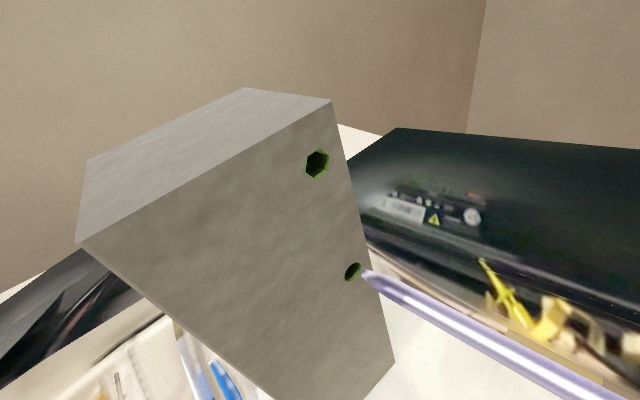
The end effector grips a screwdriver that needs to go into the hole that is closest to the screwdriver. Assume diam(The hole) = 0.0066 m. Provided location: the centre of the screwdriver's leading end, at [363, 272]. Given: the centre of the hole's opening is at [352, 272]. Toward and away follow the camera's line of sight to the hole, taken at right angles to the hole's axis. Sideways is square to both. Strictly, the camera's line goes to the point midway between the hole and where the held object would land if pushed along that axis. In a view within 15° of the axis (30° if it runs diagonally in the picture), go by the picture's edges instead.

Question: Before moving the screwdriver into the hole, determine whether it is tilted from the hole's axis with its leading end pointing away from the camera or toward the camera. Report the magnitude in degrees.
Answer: toward, 10.9°

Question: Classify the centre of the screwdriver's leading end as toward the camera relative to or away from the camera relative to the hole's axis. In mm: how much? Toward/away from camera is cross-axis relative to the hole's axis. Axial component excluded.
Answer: toward, 4 mm

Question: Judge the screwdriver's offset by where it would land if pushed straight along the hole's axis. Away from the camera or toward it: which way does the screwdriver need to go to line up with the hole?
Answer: away

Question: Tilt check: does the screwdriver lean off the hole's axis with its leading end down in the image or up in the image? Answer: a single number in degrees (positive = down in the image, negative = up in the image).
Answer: +9.5
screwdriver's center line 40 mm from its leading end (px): [542, 370]
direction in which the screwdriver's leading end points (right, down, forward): [-0.77, -0.32, 0.55]
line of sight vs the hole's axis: 58.7°
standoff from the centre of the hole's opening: 5 mm
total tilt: 14.4°
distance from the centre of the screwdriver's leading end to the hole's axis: 5 mm
